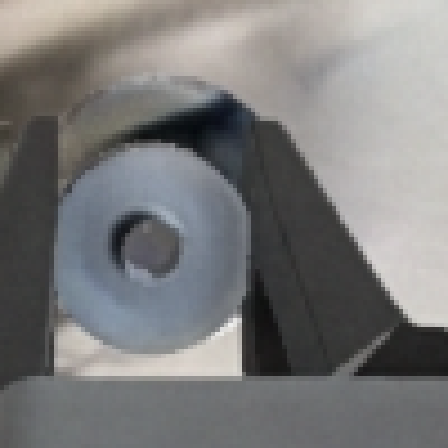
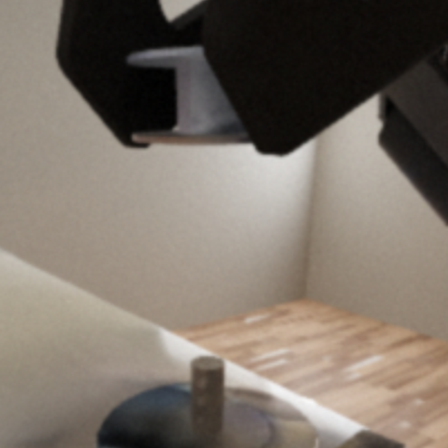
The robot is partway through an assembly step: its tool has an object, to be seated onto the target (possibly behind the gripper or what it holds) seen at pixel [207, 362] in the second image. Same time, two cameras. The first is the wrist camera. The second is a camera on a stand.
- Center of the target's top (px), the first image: (170, 230)
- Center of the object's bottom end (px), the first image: (147, 239)
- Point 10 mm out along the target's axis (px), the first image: (178, 245)
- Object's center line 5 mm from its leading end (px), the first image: (150, 246)
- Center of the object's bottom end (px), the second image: (219, 138)
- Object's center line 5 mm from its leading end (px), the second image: (219, 92)
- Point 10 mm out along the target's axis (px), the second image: (208, 303)
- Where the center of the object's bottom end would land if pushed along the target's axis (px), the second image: (214, 384)
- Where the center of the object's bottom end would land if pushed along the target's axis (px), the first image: (124, 189)
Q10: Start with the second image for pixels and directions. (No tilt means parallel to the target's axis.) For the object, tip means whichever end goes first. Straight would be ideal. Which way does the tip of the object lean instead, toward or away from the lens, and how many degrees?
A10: Away from the lens, 3°
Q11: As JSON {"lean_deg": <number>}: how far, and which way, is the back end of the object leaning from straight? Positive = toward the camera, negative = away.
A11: {"lean_deg": 3}
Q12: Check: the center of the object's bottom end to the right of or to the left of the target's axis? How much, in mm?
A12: Right, 1.1 mm
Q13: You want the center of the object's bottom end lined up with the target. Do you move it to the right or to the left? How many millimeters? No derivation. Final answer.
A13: Left, 1.1 mm
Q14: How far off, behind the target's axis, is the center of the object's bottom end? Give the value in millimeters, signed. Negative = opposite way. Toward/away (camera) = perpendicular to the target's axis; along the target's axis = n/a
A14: -7.9
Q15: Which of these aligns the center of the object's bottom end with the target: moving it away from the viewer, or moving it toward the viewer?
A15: Away
